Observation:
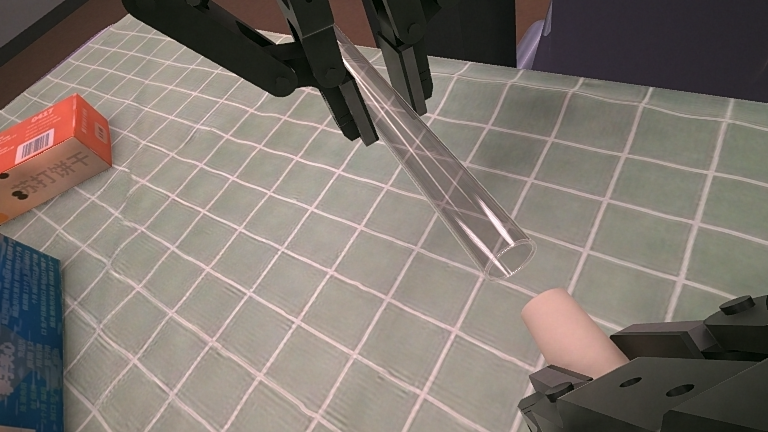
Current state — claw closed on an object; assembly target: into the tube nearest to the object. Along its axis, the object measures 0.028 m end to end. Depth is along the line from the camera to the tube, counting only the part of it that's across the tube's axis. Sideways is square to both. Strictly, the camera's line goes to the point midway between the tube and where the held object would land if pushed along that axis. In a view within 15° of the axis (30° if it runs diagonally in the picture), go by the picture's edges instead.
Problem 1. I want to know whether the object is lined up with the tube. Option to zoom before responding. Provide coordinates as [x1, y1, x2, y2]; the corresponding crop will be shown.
[470, 190, 650, 370]
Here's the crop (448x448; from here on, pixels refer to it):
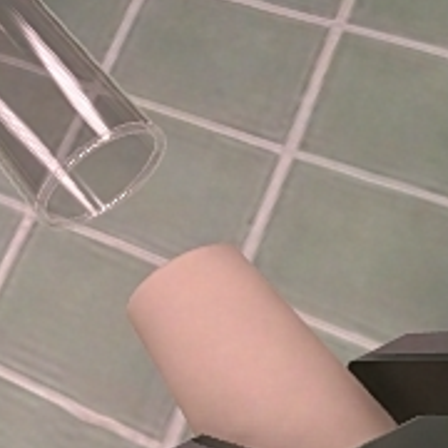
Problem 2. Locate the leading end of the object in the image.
(181, 282)
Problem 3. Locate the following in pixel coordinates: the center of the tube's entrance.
(103, 181)
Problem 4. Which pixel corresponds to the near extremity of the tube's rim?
(85, 158)
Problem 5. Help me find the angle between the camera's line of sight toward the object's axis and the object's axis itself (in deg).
68.0°
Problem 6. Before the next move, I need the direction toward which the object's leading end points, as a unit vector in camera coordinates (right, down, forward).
[-0.33, -0.67, 0.67]
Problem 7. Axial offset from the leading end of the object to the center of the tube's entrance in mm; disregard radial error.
16.3 mm
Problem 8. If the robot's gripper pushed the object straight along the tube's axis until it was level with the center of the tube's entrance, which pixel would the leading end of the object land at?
(100, 183)
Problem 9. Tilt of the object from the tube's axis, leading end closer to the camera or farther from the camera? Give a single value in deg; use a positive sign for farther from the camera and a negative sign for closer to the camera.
4.4
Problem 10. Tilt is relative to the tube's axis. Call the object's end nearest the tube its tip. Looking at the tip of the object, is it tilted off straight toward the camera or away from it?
Away
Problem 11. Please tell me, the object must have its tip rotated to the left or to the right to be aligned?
To the left.
